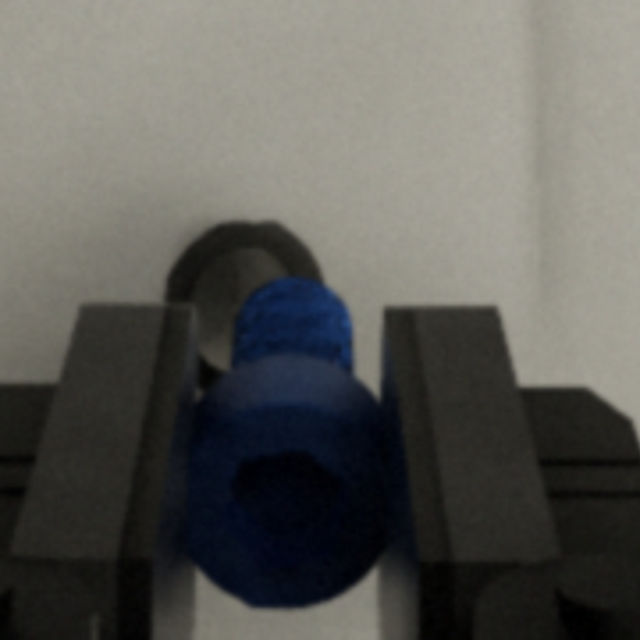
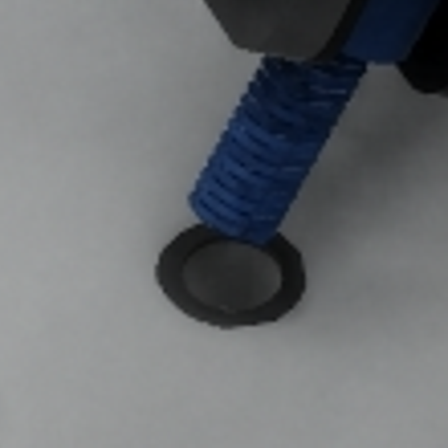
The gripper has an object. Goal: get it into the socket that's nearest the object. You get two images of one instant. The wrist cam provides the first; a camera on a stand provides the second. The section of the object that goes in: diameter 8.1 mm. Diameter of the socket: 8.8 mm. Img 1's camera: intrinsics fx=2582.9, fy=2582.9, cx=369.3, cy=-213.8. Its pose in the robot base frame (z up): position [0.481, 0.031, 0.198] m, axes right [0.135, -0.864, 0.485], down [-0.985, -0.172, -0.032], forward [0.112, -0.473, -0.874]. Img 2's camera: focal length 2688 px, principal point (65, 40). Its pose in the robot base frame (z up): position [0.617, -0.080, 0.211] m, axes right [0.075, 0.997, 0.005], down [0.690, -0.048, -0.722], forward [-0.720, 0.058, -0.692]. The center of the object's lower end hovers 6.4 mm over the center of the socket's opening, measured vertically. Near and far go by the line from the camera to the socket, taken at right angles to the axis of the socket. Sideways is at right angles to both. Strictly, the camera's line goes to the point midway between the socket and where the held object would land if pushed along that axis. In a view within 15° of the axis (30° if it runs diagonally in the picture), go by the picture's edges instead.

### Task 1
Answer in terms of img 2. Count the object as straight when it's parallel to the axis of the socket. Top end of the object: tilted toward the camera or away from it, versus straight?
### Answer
Away
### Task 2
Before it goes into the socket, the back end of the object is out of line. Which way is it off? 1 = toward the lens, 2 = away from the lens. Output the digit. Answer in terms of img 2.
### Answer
2
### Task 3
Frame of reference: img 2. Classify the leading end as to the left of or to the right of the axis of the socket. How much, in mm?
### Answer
Left, 0.6 mm
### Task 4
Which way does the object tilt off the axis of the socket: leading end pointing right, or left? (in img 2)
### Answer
Left
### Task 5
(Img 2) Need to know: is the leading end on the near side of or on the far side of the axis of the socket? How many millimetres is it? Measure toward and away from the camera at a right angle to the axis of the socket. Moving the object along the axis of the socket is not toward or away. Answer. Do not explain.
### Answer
Far side, 0.3 mm
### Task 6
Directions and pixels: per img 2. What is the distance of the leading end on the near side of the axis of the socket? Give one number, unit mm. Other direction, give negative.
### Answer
-0.3
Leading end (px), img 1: (293, 330)
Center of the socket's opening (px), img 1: (245, 310)
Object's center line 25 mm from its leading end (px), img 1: (291, 482)
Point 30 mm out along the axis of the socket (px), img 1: (467, 383)
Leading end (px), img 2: (229, 219)
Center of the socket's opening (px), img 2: (231, 272)
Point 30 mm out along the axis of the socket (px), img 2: (250, 22)
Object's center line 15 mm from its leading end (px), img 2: (306, 76)
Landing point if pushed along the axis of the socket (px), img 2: (225, 269)
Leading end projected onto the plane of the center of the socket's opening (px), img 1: (251, 317)
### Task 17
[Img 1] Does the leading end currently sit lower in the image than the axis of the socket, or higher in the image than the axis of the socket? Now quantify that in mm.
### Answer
Lower, 0.3 mm
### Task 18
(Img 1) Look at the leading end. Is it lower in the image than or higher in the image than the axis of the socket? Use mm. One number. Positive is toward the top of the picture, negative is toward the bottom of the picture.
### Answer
-0.3
